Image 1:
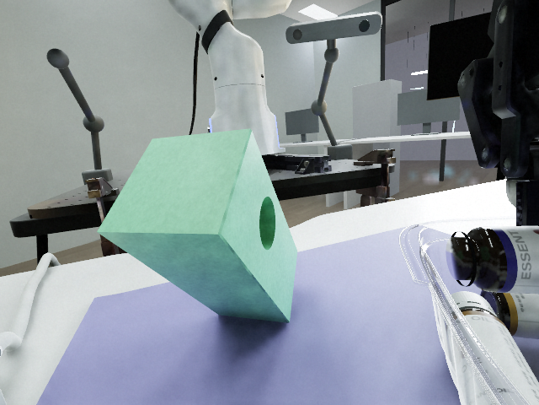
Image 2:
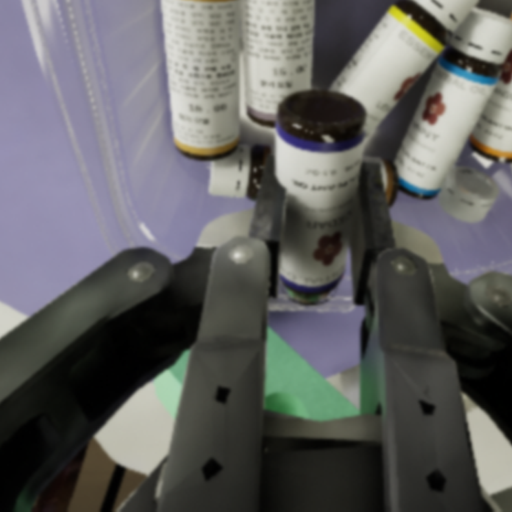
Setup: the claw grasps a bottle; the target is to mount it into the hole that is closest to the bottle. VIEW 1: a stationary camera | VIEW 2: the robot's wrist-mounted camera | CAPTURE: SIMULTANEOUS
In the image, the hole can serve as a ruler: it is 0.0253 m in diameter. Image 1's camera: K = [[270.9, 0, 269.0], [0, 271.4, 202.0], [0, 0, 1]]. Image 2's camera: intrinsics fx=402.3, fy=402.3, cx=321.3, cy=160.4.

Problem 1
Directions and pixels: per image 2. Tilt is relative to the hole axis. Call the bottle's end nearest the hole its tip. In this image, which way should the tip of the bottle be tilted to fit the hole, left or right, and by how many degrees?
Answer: Left, 4 degrees
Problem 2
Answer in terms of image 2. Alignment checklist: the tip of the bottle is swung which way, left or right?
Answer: right
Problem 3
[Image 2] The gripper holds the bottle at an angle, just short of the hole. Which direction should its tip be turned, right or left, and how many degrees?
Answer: Left, 4 degrees
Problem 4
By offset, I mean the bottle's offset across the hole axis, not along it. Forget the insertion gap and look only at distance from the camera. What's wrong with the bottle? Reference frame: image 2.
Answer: Too far from the camera.
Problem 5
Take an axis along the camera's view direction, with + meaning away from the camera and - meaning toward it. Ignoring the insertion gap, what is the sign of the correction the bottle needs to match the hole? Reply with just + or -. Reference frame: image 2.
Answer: -
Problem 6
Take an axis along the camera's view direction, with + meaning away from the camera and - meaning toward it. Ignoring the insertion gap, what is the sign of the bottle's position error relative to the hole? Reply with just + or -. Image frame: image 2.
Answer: +
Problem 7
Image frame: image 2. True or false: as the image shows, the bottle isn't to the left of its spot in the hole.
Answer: True
